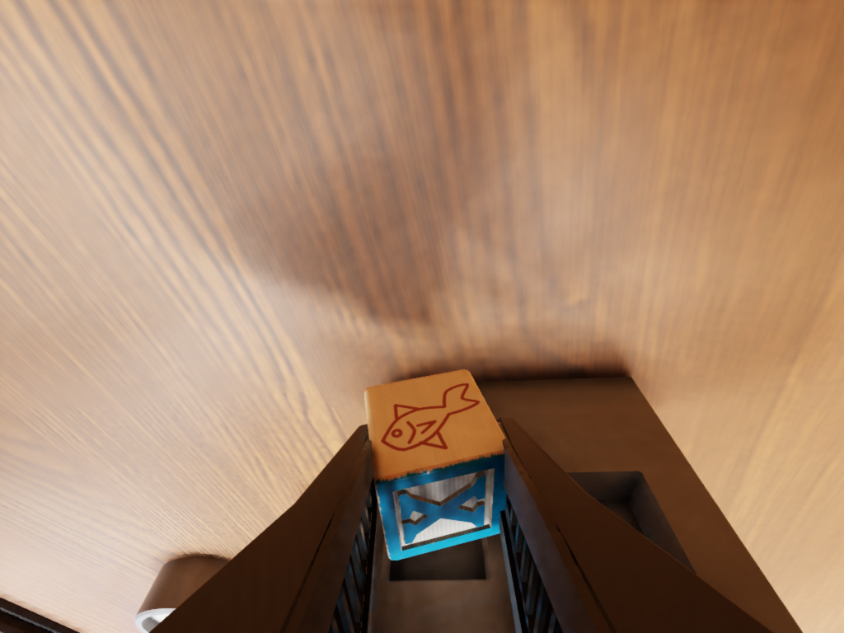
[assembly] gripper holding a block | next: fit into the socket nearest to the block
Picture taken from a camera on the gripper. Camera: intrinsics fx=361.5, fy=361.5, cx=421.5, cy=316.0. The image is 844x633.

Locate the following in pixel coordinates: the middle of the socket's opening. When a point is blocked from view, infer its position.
(434, 522)
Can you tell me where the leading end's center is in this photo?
(435, 493)
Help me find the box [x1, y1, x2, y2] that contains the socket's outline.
[380, 474, 492, 580]
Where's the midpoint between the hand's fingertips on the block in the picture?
(435, 440)
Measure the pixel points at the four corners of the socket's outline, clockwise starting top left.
(389, 477), (478, 474), (492, 579), (380, 580)
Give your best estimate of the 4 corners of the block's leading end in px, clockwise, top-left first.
(376, 461), (468, 441), (507, 533), (389, 564)
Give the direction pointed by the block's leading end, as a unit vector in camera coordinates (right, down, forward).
[0.06, 0.87, 0.49]
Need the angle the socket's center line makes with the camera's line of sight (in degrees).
26
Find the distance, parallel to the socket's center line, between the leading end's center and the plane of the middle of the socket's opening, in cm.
2.03 cm
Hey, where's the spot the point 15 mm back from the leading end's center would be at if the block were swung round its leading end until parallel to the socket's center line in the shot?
(433, 461)
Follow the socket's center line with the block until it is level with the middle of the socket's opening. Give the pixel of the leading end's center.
(437, 529)
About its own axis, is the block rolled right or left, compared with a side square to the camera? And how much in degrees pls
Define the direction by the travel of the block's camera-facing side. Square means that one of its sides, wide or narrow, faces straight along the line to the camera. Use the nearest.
11° right
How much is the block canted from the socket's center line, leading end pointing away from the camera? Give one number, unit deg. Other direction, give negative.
-5
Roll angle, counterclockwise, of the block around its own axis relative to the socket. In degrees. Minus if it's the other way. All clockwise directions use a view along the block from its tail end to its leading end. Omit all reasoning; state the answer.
13
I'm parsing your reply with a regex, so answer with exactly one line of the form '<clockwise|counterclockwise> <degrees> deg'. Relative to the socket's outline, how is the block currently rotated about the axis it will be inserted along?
counterclockwise 13 deg
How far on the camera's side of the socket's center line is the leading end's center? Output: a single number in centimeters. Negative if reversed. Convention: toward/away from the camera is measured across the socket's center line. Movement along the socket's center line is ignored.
0.23
